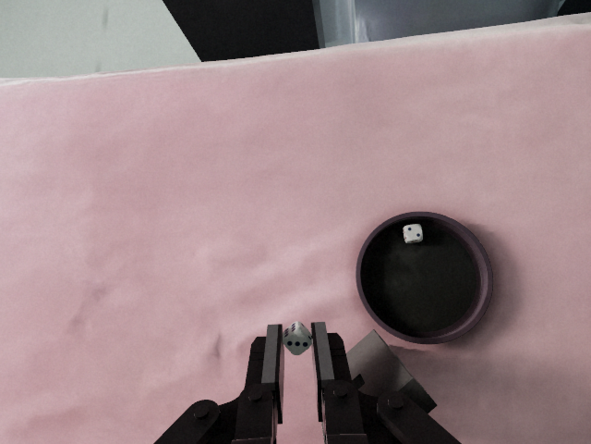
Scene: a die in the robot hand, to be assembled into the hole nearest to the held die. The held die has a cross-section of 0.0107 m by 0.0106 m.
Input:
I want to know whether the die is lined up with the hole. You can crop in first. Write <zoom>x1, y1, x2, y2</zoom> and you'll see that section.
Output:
<zoom>290, 300, 420, 430</zoom>
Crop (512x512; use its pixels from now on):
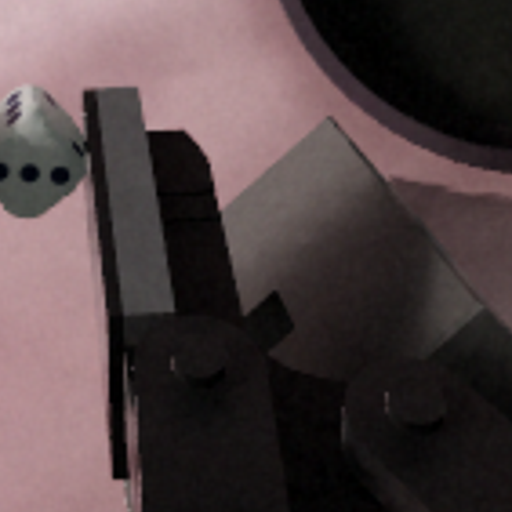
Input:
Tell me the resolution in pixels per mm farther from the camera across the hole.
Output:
3.4
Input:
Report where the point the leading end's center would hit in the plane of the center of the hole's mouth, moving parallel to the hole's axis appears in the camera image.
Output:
(220, 372)
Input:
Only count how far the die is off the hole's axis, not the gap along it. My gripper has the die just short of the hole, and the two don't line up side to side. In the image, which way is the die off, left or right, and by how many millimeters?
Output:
Left, 4.7 mm
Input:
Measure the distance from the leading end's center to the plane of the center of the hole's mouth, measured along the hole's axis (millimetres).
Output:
29.8
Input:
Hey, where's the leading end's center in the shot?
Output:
(57, 182)
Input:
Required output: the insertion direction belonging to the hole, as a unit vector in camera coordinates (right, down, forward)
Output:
[0.65, 0.76, -0.01]
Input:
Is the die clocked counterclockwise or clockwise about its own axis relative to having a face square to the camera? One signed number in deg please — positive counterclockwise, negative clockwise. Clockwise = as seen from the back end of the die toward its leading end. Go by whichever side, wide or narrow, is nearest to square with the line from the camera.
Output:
-18
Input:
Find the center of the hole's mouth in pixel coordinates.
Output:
(247, 341)
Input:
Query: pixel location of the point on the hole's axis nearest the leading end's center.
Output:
(85, 153)
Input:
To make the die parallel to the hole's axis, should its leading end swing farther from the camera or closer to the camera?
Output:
Closer
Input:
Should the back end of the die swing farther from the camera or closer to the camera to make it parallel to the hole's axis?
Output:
Farther
